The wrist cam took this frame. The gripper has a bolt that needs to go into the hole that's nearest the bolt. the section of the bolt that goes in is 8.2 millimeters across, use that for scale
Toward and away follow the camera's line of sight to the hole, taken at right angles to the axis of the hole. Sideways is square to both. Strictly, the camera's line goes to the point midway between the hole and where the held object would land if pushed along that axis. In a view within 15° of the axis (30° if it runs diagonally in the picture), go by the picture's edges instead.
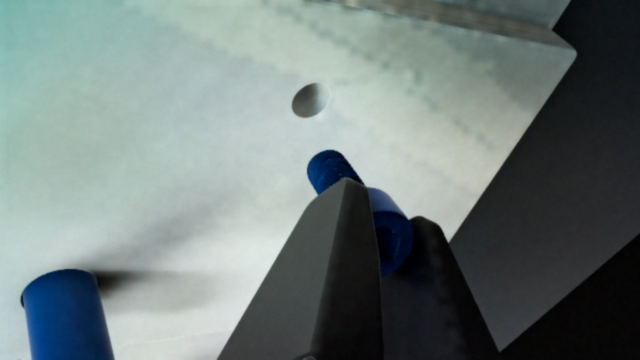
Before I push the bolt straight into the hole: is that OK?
No. Swing the bolt's rear end 20° to the far side, pivoting on its leading end. Move the bolt 5 mm right and 3 mm to the far side. Then push it straight in.
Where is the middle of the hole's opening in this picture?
[311, 100]
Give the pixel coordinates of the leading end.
[325, 167]
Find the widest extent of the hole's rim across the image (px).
41 px
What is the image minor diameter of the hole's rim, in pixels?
29 px
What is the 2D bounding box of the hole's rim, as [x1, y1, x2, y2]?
[292, 83, 330, 117]
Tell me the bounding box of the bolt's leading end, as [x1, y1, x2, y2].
[305, 148, 345, 186]
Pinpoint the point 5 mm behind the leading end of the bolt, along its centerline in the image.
[333, 178]
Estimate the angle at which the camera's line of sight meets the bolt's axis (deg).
30°
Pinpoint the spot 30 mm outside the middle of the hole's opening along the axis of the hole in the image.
[375, 193]
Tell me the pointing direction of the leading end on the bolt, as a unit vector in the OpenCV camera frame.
[-0.27, -0.44, 0.86]
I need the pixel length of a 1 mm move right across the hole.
4.6
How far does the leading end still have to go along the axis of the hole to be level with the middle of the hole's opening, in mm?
20 mm
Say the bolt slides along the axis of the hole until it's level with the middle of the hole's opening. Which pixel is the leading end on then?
[286, 106]
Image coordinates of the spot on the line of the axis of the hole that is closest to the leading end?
[352, 160]
